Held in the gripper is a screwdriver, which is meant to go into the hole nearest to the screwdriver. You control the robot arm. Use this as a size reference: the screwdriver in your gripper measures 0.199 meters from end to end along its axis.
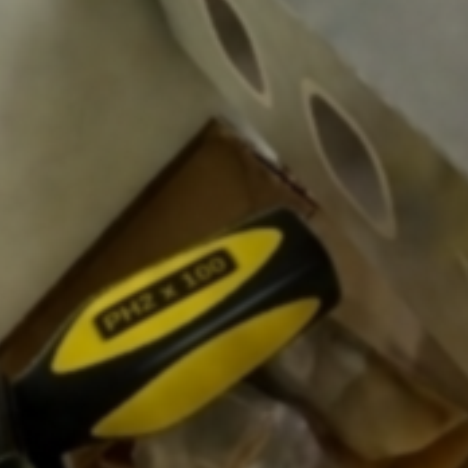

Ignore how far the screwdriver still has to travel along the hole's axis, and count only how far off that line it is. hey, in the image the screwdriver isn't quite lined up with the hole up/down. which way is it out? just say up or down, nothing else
down

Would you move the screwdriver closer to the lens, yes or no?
Yes

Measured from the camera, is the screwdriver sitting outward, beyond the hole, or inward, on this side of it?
Outward
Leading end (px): [321, 248]
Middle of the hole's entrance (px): [347, 159]
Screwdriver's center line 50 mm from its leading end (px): [111, 373]
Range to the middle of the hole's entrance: 19.5 cm
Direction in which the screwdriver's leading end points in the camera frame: [0.85, -0.50, 0.16]
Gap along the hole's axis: 0.012 m
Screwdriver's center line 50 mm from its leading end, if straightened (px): [110, 372]
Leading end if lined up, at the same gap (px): [296, 189]
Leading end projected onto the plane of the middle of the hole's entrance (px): [370, 220]
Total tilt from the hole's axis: 1°
